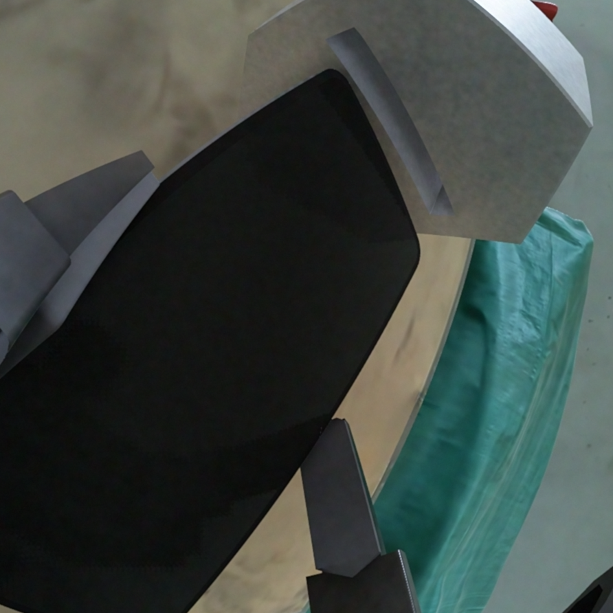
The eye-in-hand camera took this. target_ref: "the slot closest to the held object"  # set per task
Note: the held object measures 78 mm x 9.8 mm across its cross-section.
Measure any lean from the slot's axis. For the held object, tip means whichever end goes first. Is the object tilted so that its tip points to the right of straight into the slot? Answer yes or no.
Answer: yes
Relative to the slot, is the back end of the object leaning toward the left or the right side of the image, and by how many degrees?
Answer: Toward the left side, 5 degrees
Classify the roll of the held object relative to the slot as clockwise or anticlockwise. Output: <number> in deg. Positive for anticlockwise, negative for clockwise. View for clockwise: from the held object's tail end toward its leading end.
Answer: 1
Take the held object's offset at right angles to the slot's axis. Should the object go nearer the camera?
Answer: Yes
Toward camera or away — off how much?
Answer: 12 mm away from the camera.
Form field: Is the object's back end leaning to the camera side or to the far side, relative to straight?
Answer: The back end leans 13° to the camera side.
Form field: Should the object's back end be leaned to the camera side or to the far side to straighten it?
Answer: The back end should be leaned 13° to the far side.
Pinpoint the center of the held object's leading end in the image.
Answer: [378, 168]
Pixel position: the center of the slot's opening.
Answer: [403, 134]
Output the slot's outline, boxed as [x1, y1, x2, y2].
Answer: [324, 26, 455, 216]
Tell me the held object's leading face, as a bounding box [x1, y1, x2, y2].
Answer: [320, 71, 421, 247]
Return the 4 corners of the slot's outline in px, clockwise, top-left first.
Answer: [324, 39], [355, 26], [455, 216], [429, 214]
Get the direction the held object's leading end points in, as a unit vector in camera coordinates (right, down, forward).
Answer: [0.57, -0.73, 0.38]
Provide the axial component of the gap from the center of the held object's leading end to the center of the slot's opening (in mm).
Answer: 9 mm
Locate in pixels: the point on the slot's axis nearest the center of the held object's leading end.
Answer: [394, 150]
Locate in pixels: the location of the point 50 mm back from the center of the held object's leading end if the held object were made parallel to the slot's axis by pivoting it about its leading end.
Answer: [312, 284]
